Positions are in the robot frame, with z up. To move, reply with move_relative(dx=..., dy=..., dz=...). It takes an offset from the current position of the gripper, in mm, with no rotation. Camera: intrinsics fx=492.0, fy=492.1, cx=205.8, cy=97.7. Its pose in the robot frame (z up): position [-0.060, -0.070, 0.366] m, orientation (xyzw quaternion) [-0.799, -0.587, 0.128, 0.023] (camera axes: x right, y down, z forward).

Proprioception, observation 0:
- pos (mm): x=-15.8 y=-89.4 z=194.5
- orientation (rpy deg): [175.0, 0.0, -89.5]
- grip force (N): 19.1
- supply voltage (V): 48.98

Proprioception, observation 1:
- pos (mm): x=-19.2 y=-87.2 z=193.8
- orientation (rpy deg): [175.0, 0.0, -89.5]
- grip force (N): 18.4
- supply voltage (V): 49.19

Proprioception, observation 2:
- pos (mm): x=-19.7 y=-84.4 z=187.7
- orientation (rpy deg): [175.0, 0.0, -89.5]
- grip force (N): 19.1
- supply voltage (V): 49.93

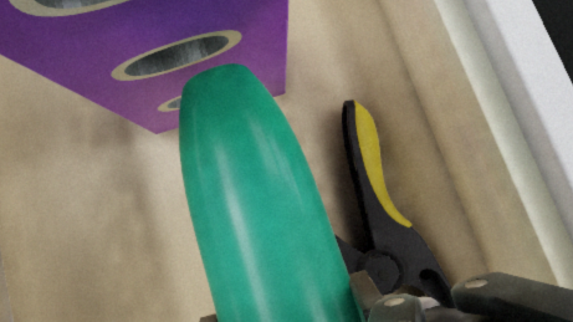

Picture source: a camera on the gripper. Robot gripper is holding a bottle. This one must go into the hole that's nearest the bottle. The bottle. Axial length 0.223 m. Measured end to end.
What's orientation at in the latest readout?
[175.0, 0.0, -89.5]

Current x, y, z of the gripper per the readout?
x=-19.7 y=-84.4 z=187.7

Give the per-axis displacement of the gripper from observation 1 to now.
x=-0.5 y=2.8 z=-6.1
